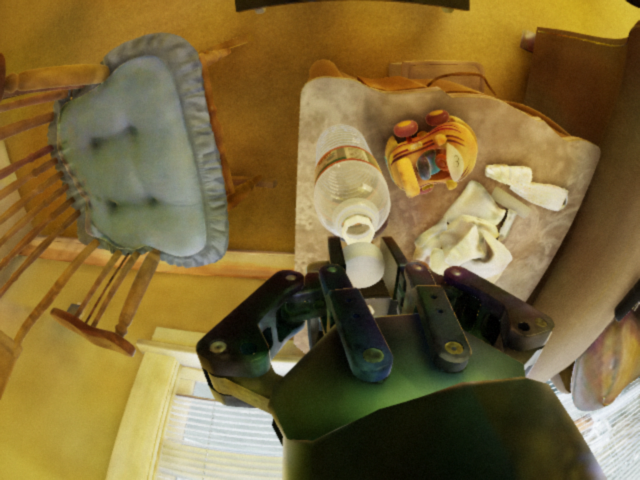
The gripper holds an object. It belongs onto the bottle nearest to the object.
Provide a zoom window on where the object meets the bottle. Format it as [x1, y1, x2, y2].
[300, 190, 400, 290]
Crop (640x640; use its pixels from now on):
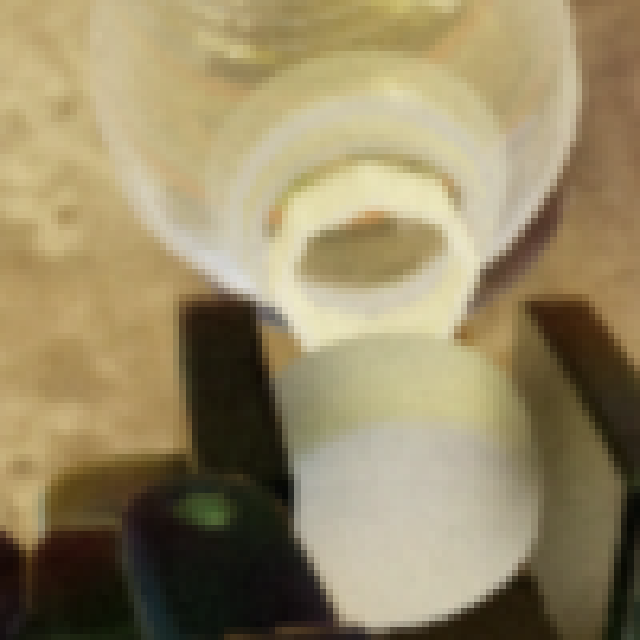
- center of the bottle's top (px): (377, 285)
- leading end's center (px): (381, 451)
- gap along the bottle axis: 33.1 mm
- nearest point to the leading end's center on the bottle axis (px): (414, 489)
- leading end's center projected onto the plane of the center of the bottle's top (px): (346, 248)
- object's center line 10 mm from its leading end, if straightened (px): (393, 524)
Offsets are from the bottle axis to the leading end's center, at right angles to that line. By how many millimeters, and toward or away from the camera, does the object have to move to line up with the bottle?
5.6 mm away from the camera.
